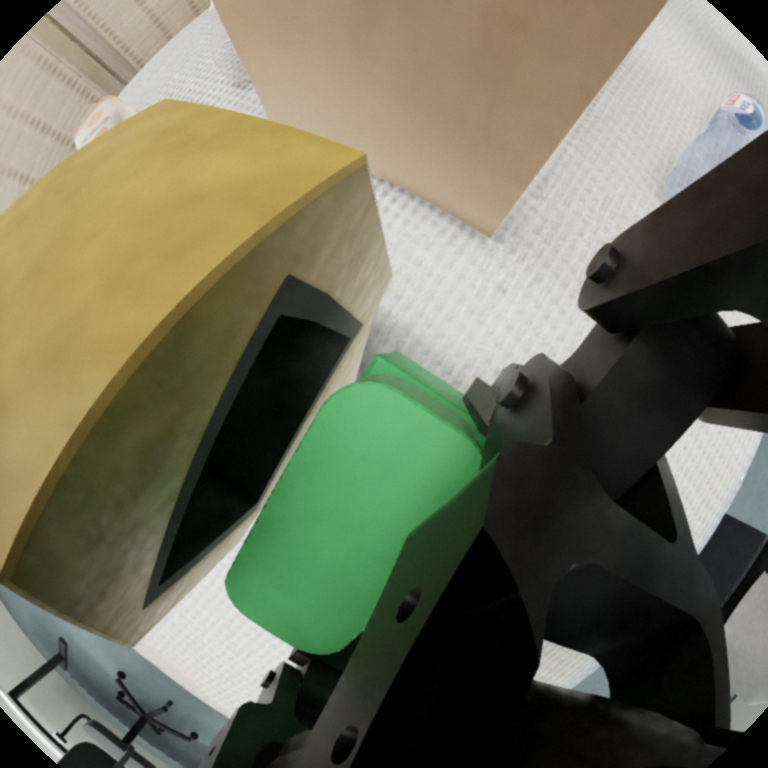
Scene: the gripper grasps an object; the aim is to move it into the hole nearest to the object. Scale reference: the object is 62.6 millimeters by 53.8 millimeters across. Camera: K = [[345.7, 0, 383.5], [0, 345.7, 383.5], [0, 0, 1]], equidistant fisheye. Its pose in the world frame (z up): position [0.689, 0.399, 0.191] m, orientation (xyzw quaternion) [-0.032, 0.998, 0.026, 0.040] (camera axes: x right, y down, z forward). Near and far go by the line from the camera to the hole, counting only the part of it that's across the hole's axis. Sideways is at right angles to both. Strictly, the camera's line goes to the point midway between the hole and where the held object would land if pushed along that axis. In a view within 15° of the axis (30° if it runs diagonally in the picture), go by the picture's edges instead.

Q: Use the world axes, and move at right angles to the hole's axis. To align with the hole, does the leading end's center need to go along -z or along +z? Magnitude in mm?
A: +z, 5 mm
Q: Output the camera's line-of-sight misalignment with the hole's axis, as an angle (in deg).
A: 76°
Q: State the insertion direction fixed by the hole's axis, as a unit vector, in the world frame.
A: [0.88, -0.47, 0.00]
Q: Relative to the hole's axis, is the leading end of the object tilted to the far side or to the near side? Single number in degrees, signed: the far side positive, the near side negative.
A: 1
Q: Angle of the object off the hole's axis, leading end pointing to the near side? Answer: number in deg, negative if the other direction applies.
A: -1
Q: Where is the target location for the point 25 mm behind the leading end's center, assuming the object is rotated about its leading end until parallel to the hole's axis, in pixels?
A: [400, 514]
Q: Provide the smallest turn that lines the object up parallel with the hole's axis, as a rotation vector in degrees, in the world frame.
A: [-1, -1, 1]
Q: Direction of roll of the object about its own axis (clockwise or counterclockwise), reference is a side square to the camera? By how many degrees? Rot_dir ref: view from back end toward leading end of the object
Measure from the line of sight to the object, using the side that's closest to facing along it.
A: counterclockwise, 27°
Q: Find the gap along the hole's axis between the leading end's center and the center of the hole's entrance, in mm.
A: 12 mm
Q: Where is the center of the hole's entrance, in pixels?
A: [262, 446]
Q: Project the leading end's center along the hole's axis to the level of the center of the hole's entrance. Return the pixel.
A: [274, 434]
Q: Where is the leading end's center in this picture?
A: [313, 460]
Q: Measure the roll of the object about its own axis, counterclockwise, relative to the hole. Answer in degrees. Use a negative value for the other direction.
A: 5
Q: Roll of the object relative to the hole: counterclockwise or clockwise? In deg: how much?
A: counterclockwise, 5°
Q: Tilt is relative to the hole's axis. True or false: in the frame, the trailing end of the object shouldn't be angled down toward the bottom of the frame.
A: True
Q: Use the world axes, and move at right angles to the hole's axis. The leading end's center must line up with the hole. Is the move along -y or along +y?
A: +y
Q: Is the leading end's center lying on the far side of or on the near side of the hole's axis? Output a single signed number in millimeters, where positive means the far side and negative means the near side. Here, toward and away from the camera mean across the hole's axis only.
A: 3
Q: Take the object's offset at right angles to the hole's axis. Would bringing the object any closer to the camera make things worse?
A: No
